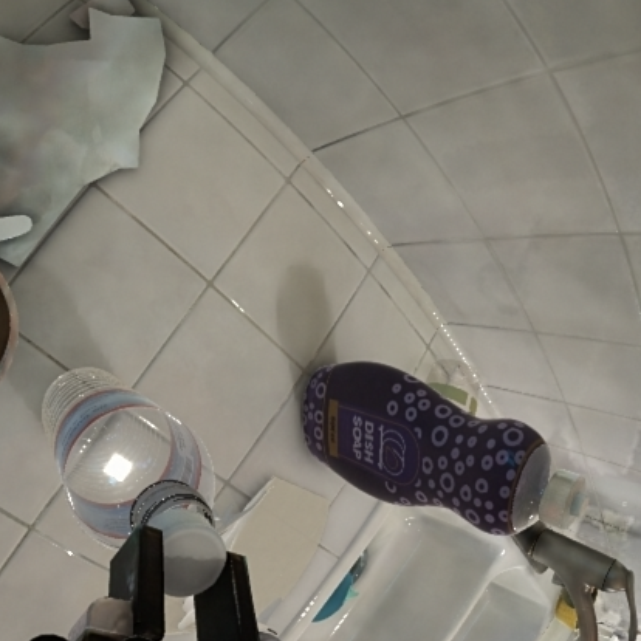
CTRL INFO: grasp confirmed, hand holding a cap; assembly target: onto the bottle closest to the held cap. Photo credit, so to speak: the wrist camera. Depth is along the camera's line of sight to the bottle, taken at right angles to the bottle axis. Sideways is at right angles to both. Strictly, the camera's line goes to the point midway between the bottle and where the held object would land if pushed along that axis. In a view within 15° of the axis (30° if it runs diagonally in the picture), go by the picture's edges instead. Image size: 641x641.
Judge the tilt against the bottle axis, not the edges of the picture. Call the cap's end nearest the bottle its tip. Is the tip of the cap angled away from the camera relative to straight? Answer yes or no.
yes

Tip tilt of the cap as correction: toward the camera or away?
As correction, the tip should be tilted 4° toward the camera.

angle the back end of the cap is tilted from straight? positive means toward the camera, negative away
+4°

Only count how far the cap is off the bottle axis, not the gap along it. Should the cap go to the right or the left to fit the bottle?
It should go to the right.
